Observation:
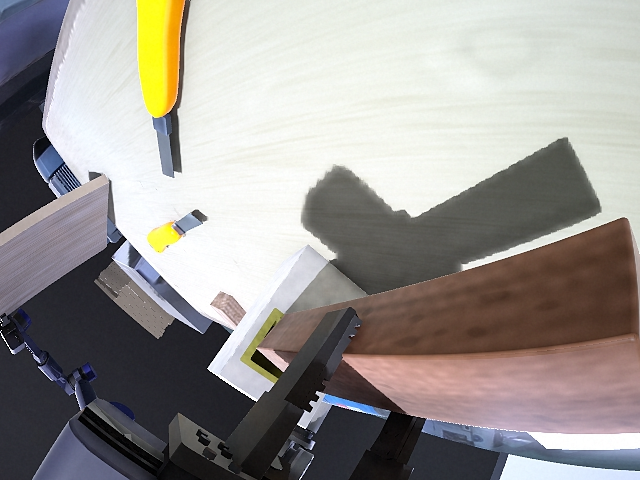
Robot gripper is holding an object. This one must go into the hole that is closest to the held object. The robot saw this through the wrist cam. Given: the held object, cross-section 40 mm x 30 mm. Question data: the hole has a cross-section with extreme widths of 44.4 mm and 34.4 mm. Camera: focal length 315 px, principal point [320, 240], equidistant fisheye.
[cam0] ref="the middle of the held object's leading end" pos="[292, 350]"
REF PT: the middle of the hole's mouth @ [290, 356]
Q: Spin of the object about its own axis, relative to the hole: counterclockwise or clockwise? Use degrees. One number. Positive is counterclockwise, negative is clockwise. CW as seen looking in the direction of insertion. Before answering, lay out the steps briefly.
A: Across its leading end, its midline runs from [278, 367] to [305, 333]
Matched to the hole, that would run from [280, 369] to [303, 332]
So it's rolled about 7° clockwise
Final answer: -7
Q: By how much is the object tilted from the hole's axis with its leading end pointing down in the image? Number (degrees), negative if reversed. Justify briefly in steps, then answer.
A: Leading end at [292, 350]
50 mm back along its center line: [328, 353]
If it were straight, that would be at [329, 350]
The difference has a component of 2.4 px down in the image
At about 1.9 px/mm, that's 2.4 / 1.9 = 1.3 mm
Its back end leans asin(1.3 / 50) = 1° that way, so its leading end points up in the image
Final answer: -1
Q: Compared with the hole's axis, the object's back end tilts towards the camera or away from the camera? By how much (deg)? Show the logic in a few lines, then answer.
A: Leading end at [292, 350]
50 mm back along its center line: [328, 353]
If it were straight, that would be at [329, 350]
The difference has a component of 1.2 px towards the camera
At about 1.69 px/mm, that's 1.2 / 1.69 = 0.7 mm
Its back end leans asin(0.7 / 50) = 1° that way, so its leading end points away from the camera
Final answer: towards, 1°
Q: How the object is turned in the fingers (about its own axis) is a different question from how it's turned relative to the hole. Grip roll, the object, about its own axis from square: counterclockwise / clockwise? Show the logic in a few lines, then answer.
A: Across its leading end, its midline runs from [278, 367] to [305, 333]
Square in the fingers, that would run from [279, 369] to [303, 332]
So it's rolled about 6° clockwise
Final answer: clockwise
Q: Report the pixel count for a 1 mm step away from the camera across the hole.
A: 1.4
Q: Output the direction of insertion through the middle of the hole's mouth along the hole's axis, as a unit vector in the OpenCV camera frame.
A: [-0.46, 0.31, 0.83]
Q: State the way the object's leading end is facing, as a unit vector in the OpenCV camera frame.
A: [-0.45, 0.28, 0.85]
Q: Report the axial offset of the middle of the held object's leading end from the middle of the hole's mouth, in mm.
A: 3.3 mm
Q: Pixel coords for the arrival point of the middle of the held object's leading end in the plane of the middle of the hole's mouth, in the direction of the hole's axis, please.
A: [290, 350]
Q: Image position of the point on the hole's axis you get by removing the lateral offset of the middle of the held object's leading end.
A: [292, 356]
